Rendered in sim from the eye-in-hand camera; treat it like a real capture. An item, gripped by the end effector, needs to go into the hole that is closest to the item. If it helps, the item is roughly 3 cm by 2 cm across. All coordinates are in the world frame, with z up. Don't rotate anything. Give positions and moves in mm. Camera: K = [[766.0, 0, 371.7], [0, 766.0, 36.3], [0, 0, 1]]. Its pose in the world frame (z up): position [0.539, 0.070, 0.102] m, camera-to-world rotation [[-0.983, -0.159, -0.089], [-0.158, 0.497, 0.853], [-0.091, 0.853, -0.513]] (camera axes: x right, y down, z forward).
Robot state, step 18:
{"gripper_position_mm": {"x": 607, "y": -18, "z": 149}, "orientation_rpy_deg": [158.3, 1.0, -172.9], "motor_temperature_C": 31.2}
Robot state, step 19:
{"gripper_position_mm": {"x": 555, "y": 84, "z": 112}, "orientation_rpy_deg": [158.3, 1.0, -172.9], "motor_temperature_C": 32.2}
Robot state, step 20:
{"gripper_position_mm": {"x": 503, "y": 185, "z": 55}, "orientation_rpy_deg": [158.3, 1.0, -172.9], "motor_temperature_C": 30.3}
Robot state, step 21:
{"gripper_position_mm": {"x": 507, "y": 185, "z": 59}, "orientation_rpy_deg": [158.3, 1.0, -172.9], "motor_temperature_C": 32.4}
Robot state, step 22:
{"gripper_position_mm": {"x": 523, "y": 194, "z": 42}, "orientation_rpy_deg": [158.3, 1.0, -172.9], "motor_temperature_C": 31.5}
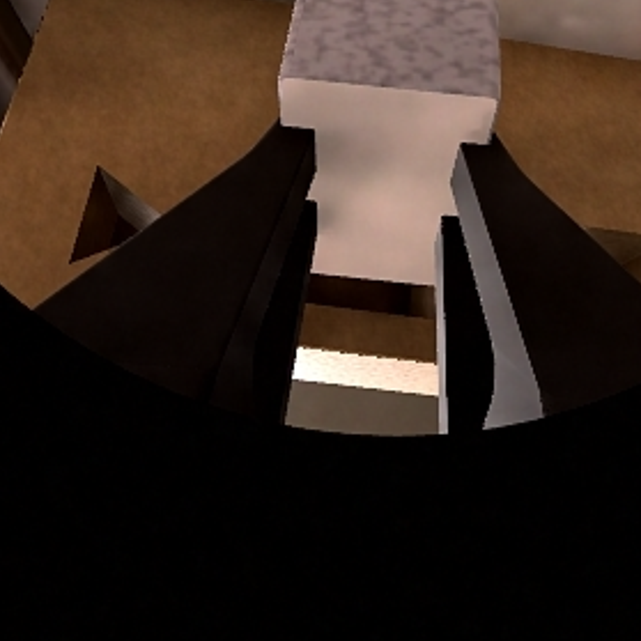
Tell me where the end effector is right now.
{"x": 523, "y": 194, "z": 42}
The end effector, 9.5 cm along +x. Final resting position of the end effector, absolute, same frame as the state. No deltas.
{"x": 618, "y": 194, "z": 42}
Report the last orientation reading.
[158.3, 1.0, -172.9]
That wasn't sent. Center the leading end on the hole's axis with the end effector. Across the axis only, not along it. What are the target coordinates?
{"x": 523, "y": 194, "z": 42}
